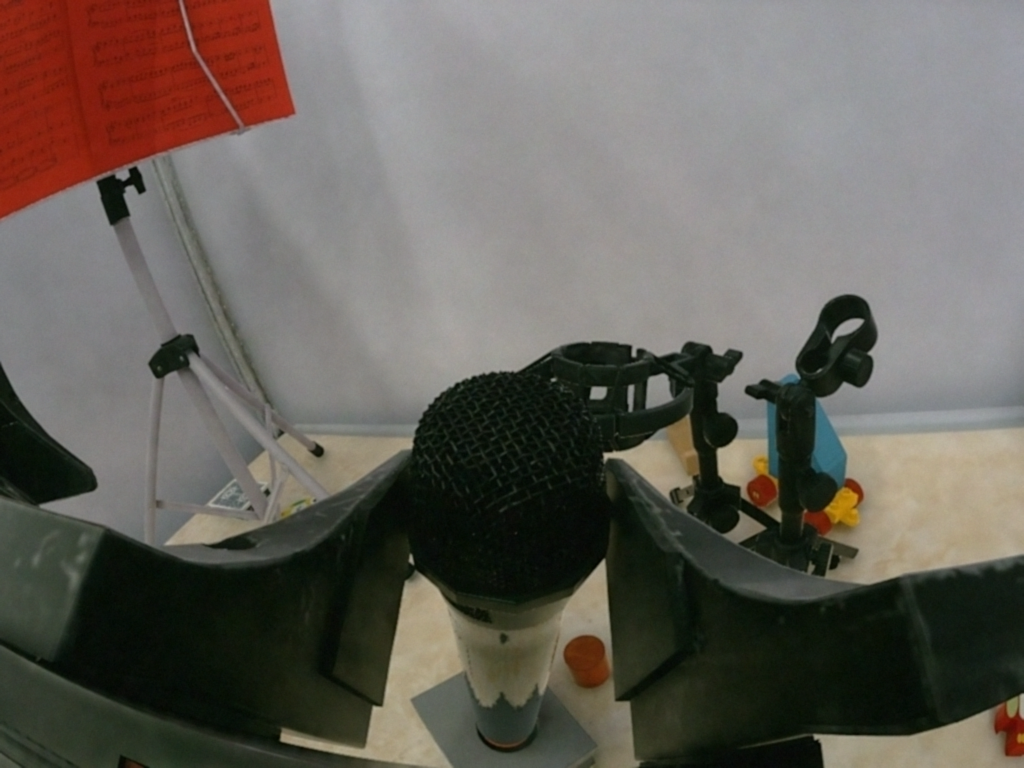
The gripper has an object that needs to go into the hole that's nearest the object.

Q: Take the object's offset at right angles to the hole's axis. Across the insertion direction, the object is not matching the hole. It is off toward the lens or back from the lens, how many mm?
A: Toward the lens, 2 mm.

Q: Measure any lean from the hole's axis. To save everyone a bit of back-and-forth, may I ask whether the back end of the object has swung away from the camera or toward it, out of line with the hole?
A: Toward

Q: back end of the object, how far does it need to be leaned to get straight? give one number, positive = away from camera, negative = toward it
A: +3°
